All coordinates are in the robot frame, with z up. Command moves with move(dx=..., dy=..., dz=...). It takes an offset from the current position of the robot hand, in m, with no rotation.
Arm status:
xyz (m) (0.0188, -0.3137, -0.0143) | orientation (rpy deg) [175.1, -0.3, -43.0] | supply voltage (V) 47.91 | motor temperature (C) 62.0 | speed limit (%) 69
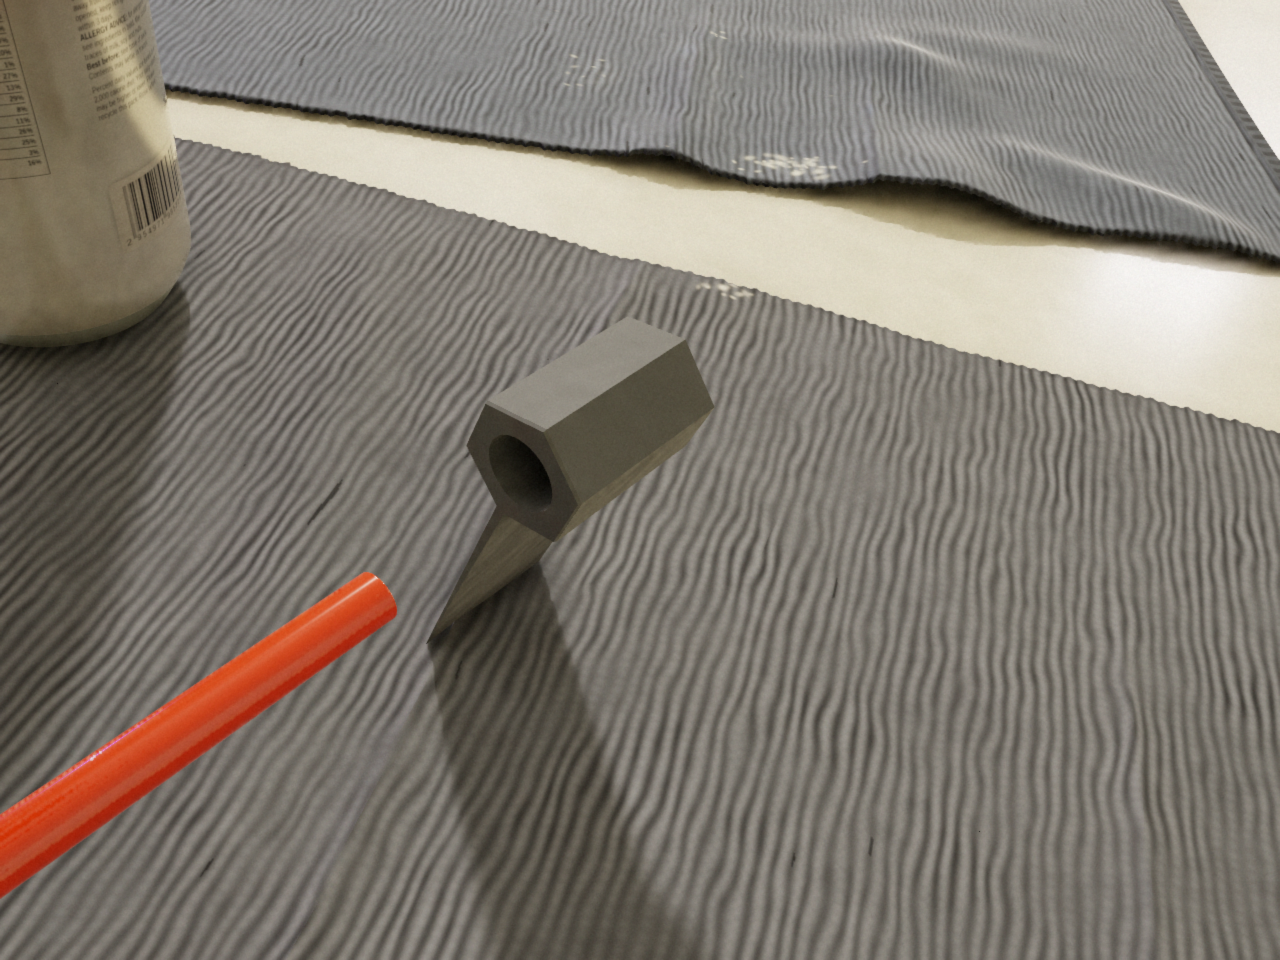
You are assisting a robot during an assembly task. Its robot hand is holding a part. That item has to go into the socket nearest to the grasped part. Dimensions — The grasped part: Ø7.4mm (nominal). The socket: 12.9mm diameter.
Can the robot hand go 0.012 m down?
move(dx=0.0000, dy=0.0000, dz=-0.0120)
